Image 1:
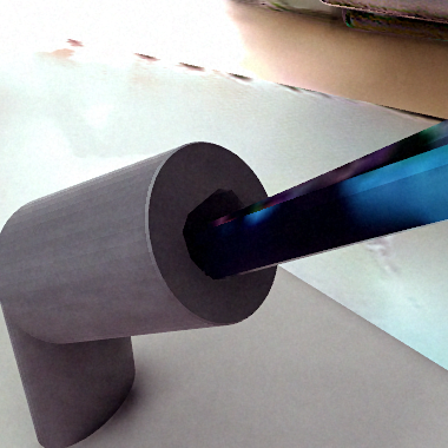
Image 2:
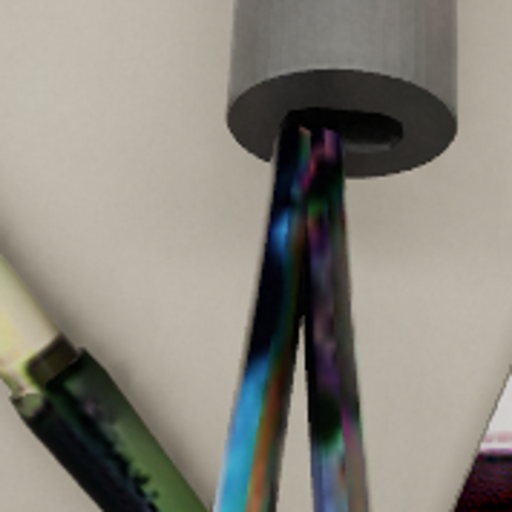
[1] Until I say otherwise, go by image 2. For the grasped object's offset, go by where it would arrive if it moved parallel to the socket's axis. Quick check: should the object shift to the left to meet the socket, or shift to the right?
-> It should shift to the right.
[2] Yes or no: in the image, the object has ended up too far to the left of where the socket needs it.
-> Yes
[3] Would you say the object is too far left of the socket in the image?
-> Yes
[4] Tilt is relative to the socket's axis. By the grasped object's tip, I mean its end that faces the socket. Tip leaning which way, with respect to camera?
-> Away from the camera.
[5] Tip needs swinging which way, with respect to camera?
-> Toward the camera.
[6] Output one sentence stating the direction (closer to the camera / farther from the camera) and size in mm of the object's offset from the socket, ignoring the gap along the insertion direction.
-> The object is 2 mm farther from the camera.
